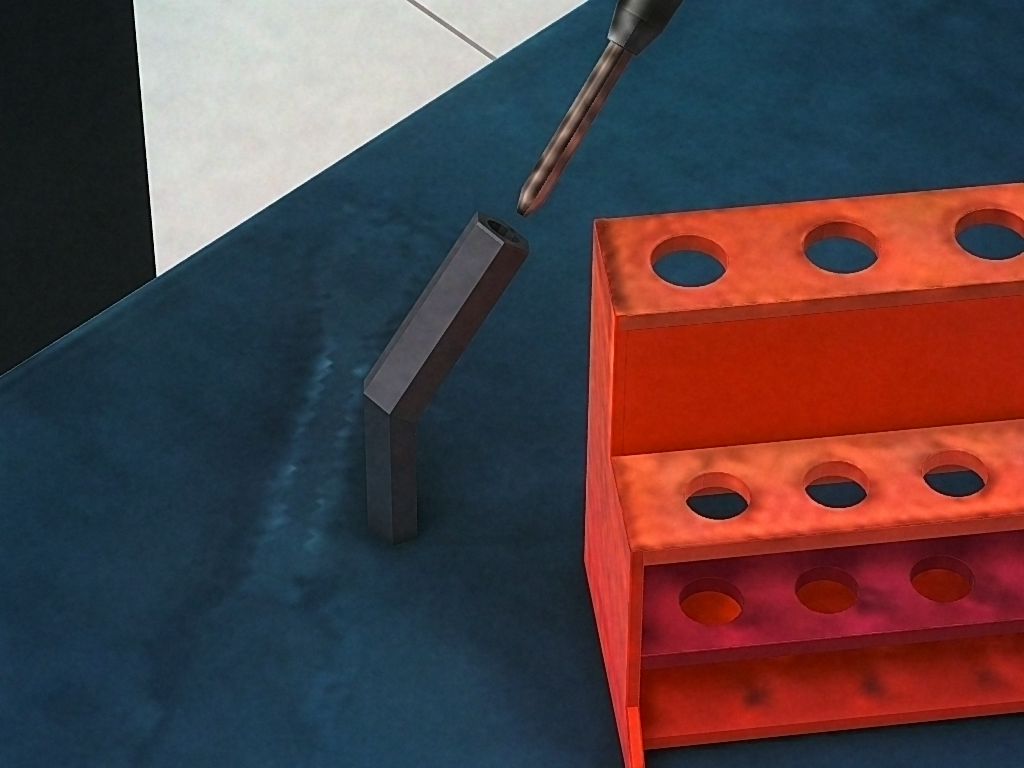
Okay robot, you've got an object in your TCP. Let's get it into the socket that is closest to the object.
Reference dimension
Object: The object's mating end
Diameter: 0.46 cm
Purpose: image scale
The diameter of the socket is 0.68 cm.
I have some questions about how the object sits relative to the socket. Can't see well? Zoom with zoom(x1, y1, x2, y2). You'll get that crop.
zoom(430, 40, 670, 280)
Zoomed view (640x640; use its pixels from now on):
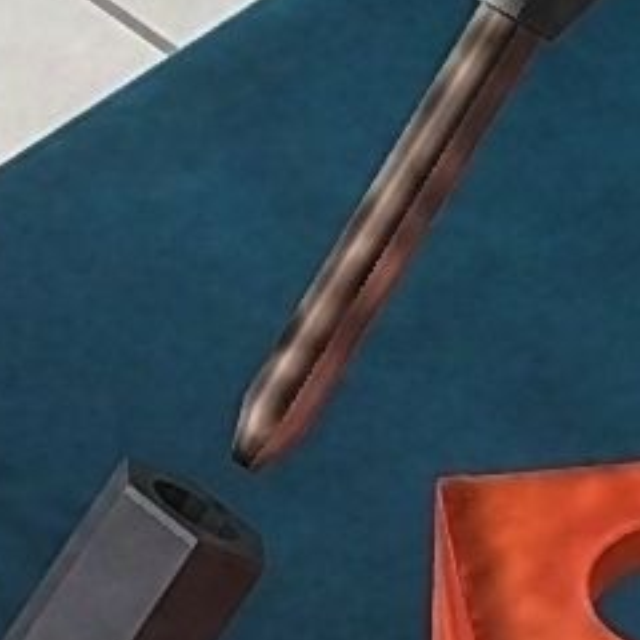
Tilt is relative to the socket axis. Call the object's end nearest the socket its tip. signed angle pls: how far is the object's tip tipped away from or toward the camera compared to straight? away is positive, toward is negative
-11°
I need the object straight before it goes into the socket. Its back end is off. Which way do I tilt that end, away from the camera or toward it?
Toward the camera.
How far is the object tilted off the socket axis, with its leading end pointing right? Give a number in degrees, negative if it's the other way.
3
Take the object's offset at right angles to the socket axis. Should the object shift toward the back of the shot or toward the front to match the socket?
Toward the back
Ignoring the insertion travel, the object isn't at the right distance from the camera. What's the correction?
Move it farther from the camera.
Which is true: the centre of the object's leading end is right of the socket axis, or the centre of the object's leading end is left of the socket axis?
right
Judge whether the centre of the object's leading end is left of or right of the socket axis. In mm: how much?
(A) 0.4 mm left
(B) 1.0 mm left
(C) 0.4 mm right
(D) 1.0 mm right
D
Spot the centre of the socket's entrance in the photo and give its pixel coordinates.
[195, 510]
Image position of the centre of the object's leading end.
[243, 466]
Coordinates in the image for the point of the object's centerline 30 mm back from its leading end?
[480, 72]
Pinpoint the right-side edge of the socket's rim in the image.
[238, 539]
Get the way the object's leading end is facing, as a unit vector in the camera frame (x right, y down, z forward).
[-0.51, 0.85, 0.10]
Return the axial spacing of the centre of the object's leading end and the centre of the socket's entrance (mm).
5.1 mm
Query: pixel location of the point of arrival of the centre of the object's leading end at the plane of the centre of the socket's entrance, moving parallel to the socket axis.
[201, 528]
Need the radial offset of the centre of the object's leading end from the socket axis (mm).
3.2 mm
